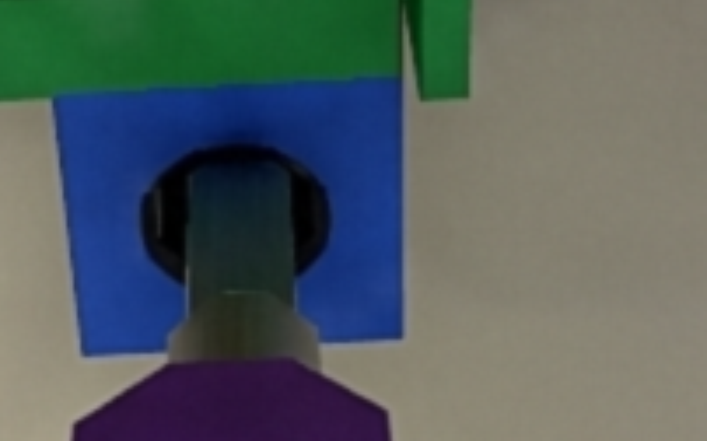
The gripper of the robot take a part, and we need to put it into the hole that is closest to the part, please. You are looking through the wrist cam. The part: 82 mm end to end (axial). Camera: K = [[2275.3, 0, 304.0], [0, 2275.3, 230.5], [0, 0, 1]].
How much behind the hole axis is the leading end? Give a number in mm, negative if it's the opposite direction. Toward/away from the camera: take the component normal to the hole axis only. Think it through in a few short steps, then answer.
Leading end at (240, 192), hole at (235, 222)
Gap along the axis ≈ 1.8 mm
Pushed straight in, it lands at (239, 179)
Its miss has a component of 43.1 px toward the viewer
Scale that way ≈ 9.74 px/mm
Offset = 43.1 / 9.74 = 4.4 mm
Answer: -4.4
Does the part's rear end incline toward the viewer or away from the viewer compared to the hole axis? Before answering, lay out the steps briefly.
If it were straight, the part would be seen about 36° from end-on
It's seen about 33° from end-on
Its rear end leans 36 - 33 = 3° toward the viewer, so its leading end points away from the viewer
Answer: Toward
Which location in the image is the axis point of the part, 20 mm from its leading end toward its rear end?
(243, 340)
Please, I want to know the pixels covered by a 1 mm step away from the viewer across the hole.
9.6
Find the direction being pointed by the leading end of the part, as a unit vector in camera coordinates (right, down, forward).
[-0.04, -0.56, 0.83]
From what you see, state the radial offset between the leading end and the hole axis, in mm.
4.5
